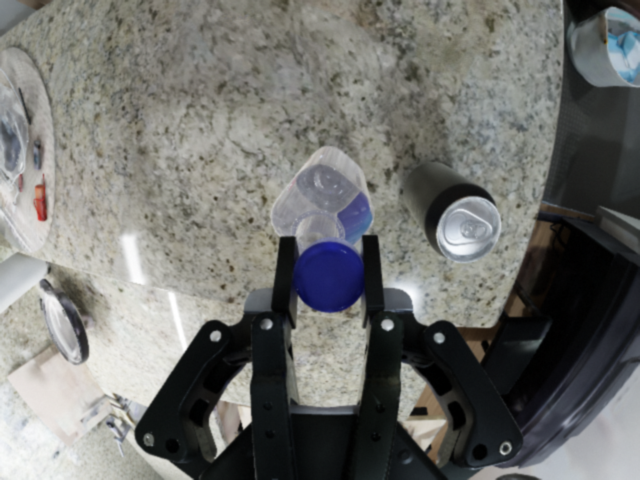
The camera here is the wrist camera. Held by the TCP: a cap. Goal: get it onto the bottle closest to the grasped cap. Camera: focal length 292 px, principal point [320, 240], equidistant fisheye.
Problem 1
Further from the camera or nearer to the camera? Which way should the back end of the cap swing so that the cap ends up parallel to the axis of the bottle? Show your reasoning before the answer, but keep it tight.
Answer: Leading end at [330, 269]
20 mm back along its center line: [329, 278]
If it were straight, that would be at [328, 293]
The difference has a component of 13.2 px nearer to the camera
At about 1.99 px/mm, that's 13.2 / 1.99 = 6.6 mm
Its back end leans asin(6.6 / 20) = 19° that way, so its leading end points further from the camera
So: Further
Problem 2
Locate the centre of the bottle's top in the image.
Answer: [313, 250]
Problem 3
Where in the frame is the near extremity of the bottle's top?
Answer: [317, 228]
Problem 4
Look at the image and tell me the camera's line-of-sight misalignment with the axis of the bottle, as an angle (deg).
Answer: 27
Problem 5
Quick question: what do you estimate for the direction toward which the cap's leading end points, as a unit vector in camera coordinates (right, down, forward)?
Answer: [0.07, -0.09, 0.99]
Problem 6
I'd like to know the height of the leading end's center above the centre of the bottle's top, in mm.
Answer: 18.4
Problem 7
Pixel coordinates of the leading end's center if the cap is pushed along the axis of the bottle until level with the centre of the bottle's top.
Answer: [332, 251]
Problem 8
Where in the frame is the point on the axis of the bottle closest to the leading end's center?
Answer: [310, 267]
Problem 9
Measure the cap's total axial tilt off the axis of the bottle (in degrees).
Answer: 19
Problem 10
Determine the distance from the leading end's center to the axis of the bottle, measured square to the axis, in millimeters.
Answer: 10.0
